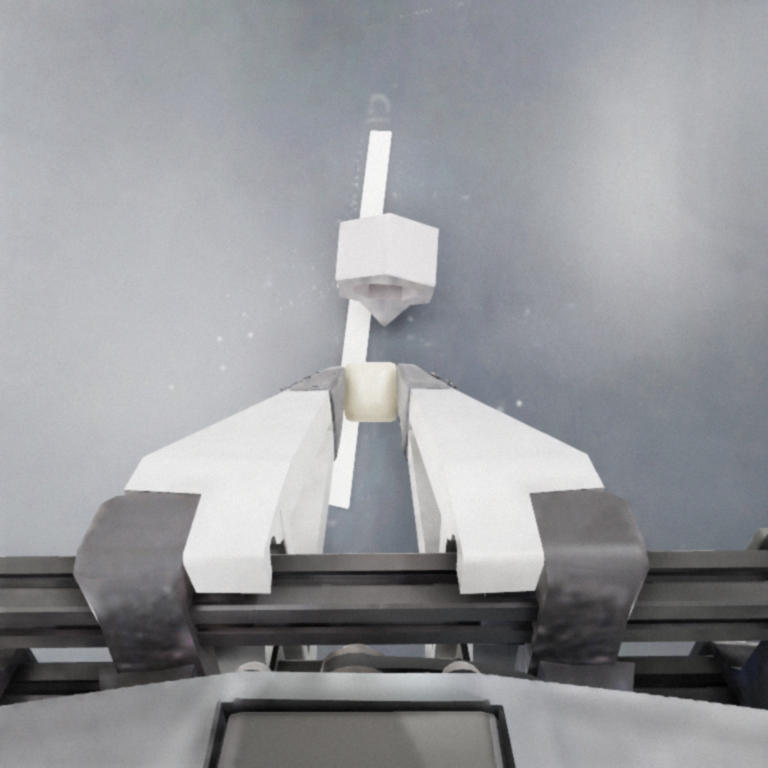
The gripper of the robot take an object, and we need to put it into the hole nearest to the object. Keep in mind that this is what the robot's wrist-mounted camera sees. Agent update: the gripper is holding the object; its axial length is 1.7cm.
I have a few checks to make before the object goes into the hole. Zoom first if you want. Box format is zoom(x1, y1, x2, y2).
zoom(270, 200, 510, 440)
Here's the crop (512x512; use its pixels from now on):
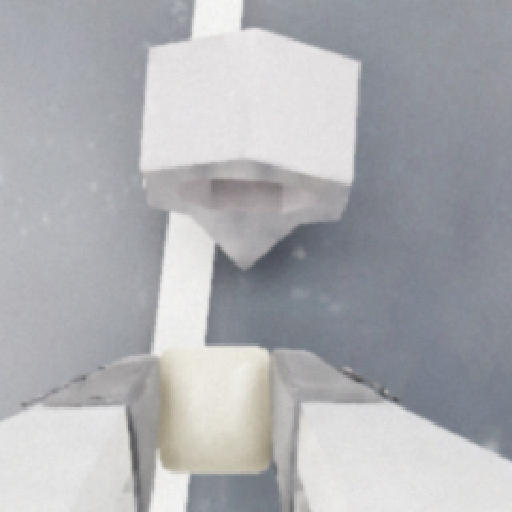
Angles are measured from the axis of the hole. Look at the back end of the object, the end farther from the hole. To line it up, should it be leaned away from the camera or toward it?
Away
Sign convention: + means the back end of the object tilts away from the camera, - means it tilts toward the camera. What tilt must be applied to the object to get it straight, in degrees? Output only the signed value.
+3
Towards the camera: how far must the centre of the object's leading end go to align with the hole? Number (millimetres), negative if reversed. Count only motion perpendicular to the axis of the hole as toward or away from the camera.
0.3
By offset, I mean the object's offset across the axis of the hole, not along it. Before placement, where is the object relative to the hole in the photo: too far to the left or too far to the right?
It's too far to the left.
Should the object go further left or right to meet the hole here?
right
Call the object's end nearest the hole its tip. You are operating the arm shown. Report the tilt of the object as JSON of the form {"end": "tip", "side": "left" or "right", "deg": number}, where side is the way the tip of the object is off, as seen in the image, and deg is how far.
{"end": "tip", "side": "left", "deg": 4}
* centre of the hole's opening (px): (245, 196)
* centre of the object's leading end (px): (215, 349)
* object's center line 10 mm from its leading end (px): (215, 420)
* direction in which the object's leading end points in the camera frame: [-0.01, -0.98, 0.20]
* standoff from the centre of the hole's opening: 22.1 mm
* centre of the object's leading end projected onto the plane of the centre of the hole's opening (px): (226, 196)
